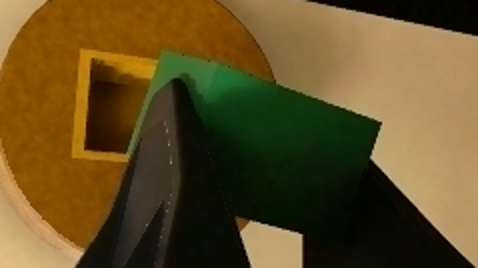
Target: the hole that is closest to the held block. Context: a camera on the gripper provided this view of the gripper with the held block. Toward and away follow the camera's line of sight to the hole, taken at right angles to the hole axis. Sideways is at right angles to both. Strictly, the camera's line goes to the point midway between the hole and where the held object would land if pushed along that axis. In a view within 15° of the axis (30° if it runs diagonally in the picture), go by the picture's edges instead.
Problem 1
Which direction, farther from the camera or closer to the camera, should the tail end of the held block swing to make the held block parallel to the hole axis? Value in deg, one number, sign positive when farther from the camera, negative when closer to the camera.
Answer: 14
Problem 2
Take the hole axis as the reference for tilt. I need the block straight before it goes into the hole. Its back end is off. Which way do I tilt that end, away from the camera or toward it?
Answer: Away from the camera.
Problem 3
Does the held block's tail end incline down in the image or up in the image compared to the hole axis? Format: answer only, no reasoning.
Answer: down
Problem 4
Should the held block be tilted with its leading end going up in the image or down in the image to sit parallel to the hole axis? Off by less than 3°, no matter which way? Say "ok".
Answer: down
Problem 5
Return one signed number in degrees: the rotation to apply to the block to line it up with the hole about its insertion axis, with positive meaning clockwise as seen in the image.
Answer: -11
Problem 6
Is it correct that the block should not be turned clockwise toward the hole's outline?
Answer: Yes
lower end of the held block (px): (214, 124)
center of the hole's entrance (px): (153, 110)
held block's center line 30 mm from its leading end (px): (266, 150)
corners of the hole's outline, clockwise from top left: (91, 57), (214, 75), (212, 161), (84, 150)
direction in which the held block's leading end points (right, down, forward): [-0.33, -0.10, 0.94]
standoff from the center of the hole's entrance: 33.7 mm
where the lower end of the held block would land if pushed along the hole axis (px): (168, 146)
